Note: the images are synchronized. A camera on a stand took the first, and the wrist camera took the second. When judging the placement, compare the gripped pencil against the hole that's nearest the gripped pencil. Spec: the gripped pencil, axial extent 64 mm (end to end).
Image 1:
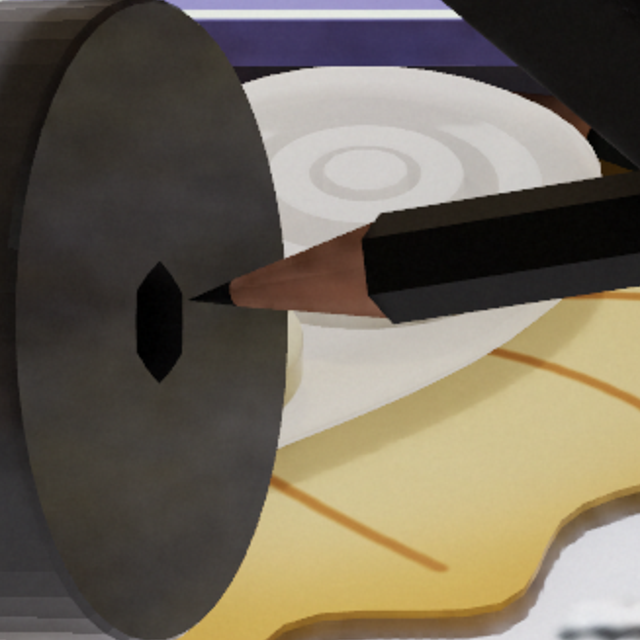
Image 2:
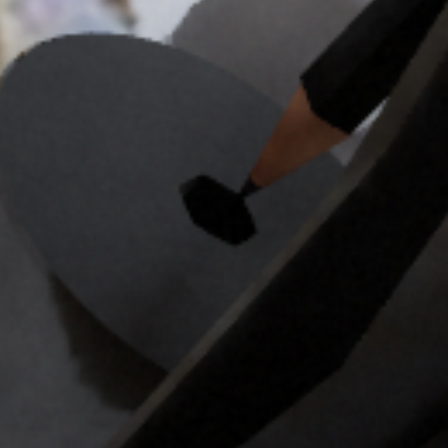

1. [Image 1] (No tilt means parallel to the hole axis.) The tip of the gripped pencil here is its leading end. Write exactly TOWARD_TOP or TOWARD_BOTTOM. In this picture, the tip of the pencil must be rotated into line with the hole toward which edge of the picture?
TOWARD_TOP
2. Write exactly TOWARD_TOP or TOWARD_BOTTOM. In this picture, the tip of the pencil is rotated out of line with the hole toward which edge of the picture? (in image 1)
TOWARD_BOTTOM
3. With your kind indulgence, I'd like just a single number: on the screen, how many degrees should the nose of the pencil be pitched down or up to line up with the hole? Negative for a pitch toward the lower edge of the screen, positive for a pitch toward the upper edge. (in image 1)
+8°
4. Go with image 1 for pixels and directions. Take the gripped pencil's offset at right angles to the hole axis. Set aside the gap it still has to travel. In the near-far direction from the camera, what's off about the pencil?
It's too near the camera.
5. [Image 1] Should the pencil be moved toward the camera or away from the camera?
away from the camera
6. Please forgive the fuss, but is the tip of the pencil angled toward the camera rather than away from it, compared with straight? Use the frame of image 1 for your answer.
No
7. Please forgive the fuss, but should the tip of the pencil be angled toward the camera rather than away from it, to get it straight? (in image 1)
Yes
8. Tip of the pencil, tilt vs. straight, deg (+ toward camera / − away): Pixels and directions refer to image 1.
-4°
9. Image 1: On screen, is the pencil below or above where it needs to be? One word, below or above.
above
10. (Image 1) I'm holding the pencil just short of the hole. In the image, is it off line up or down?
up
